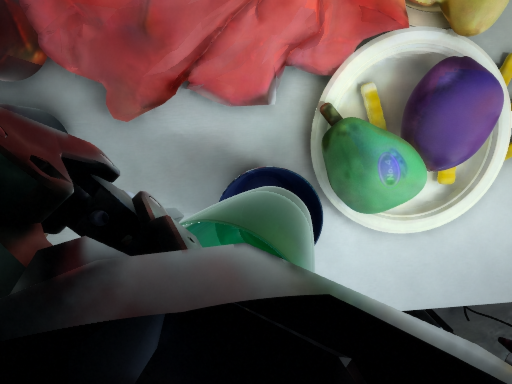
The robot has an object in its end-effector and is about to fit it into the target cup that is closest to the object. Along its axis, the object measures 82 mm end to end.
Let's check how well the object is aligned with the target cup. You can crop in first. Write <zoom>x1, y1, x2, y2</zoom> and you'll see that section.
<zoom>140, 110, 340, 310</zoom>
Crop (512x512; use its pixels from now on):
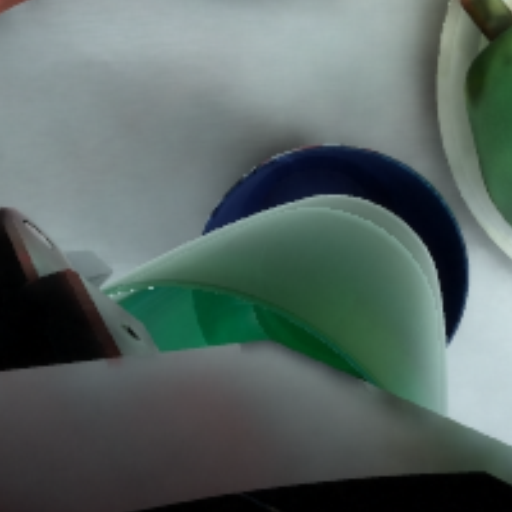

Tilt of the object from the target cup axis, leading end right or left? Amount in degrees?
22° right

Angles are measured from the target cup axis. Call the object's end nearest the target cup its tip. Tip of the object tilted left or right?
Right

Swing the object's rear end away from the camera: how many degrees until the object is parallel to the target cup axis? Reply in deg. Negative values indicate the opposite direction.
-5

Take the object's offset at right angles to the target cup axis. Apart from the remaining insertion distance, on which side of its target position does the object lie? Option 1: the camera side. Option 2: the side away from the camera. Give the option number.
1

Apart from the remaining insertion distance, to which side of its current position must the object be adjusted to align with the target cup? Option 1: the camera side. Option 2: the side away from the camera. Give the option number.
2
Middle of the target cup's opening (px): (331, 283)
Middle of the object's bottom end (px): (342, 284)
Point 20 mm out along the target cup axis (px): (337, 306)
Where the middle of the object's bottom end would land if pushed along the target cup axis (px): (337, 267)
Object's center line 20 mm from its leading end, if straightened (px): (350, 309)
